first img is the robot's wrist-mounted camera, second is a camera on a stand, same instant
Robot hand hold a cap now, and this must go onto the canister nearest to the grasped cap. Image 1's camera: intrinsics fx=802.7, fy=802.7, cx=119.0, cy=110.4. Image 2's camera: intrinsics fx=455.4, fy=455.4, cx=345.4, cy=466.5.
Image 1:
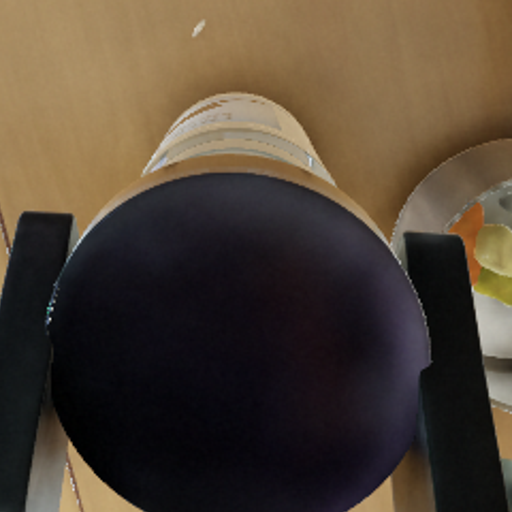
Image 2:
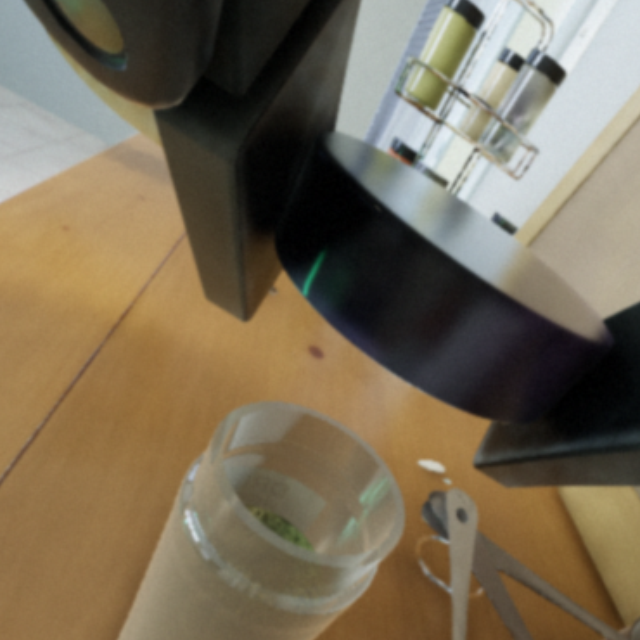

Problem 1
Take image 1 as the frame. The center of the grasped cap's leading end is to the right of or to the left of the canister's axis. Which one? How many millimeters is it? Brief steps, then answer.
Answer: Leading end at (231, 322), canister at (234, 259)
Gap along the axis ≈ 33.6 mm
Pushed straight on, it lands at (232, 248)
Its miss has a component of 2.0 px left
Scale that way ≈ 5.96 px/mm
Offset = 2.0 / 5.96 = 0.3 mm
Final answer: 0.3 mm left
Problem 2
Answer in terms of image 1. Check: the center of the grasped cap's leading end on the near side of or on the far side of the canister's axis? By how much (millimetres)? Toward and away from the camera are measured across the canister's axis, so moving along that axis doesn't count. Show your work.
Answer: Image 1: leading end at (231, 322), canister at (234, 259)
Image 2: leading end at (419, 313), canister at (315, 474)
Let g be the gap along the axis, d the offset away from image 1's camera, and s the offset to the right in image 1
s ≈ -0.3 mm
In image 1 it looks 7.9 mm out along the axis: 0.29 g + 0.96 d = 7.9
In image 2 it looks 27.1 mm out along the axis: 0.77 g - 0.63 d + 0.08 s = 27.1
Solving: g = 33.6 mm, d = -1.9 mm
Final answer: 1.9 mm to the near side
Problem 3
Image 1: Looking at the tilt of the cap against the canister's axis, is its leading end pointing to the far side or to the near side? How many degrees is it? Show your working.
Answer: If it were straight, the cap would be seen about 21° from end-on
It's seen about 22° from end-on
Its rear end leans 22 - 21 = 1° to the far side, so its leading end points to the near side
Final answer: 1° to the near side
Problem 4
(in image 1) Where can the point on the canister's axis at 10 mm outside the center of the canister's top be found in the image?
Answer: (234, 278)
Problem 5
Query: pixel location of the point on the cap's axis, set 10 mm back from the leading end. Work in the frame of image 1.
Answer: (230, 355)
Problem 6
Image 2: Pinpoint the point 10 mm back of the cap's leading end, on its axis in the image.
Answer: (464, 247)
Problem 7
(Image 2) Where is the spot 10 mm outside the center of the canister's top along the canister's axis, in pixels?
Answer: (341, 436)
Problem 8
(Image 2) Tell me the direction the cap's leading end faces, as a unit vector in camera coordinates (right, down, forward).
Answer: [-0.47, 0.64, 0.61]
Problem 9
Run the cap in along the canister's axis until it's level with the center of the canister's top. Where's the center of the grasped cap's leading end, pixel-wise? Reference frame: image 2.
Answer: (316, 467)
